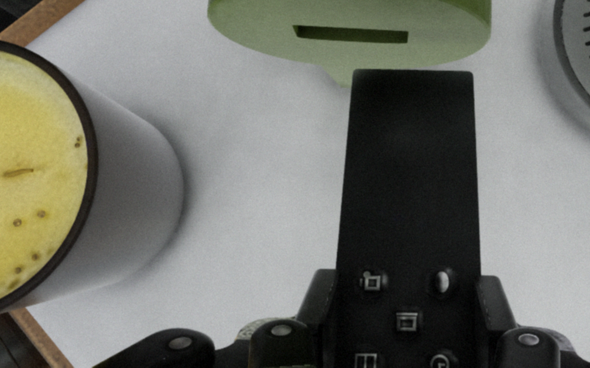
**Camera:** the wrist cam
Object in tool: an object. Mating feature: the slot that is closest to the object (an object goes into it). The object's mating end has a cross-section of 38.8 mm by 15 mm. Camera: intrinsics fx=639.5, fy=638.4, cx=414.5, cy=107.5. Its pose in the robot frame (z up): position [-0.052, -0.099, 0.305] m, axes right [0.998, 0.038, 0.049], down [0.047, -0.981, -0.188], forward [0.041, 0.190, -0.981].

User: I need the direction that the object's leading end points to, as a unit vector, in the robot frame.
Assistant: [0.00, 0.93, -0.36]
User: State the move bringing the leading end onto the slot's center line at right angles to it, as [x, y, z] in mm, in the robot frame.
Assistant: [-21.8, 0.1, -10.4]
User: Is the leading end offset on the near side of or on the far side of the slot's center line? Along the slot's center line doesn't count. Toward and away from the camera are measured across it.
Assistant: near side
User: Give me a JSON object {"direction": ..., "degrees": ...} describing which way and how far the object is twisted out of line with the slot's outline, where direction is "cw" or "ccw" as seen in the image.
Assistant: {"direction": "ccw", "degrees": 3}
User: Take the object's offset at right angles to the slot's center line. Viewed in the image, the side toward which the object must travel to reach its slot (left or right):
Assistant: Left
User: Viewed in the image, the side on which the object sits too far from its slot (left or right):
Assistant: Right
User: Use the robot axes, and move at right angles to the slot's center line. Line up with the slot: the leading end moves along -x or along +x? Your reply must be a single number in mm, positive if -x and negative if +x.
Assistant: 21.8
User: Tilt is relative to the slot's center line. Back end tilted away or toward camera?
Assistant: toward
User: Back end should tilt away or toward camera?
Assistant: away
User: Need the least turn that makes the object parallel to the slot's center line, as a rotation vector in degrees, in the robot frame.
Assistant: [21, 0, 0]
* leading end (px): x=412, y=81
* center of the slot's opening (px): x=351, y=35
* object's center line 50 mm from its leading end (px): x=409, y=224
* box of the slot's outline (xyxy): [291, 24, 408, 44]
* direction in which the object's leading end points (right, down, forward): [0.02, -0.85, 0.53]
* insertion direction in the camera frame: [0.04, -0.98, 0.19]
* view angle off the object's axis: 55°
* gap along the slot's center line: 18.2 mm
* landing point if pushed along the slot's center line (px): x=415, y=29
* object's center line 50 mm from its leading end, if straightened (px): x=406, y=235
